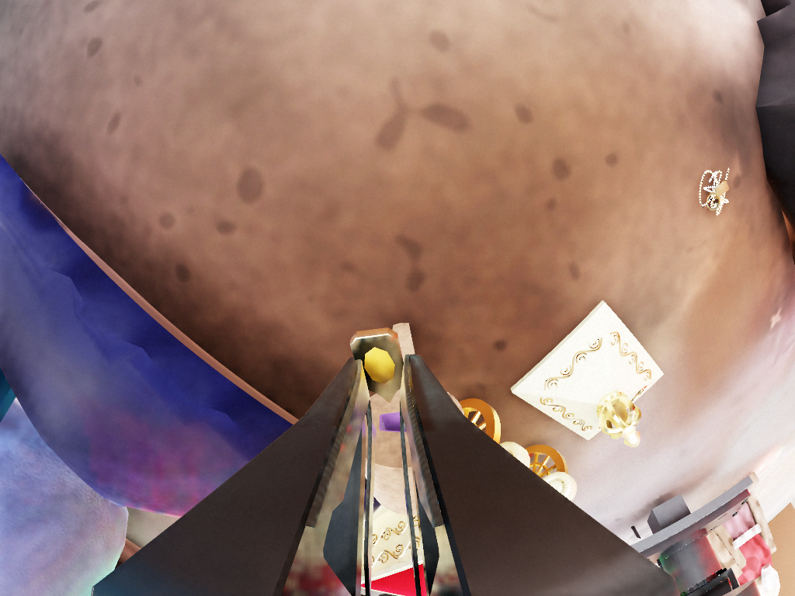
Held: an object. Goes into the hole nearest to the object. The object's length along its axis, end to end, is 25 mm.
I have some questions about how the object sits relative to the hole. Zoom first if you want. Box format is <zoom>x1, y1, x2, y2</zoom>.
<zoom>320, 340, 550, 570</zoom>
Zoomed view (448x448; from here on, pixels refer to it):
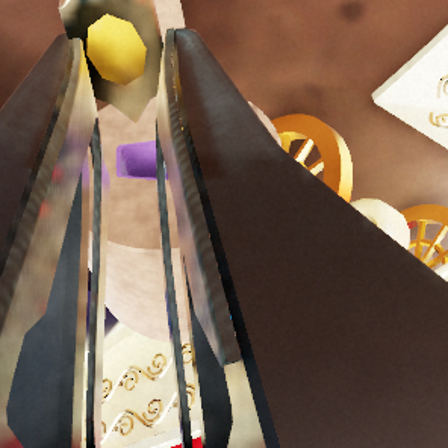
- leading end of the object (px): (136, 118)
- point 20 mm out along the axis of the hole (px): (150, 78)
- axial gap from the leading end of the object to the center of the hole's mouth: 23 mm
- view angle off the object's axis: 43 degrees
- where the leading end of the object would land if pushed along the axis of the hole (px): (160, 213)
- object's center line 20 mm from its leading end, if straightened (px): (110, 10)
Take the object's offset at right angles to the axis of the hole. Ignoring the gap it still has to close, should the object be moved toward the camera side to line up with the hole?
No
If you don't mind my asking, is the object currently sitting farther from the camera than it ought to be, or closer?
closer
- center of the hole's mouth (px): (168, 158)
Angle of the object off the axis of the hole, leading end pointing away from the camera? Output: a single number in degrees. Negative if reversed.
3
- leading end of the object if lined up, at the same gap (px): (146, 62)
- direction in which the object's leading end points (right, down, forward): [0.16, 0.84, 0.51]
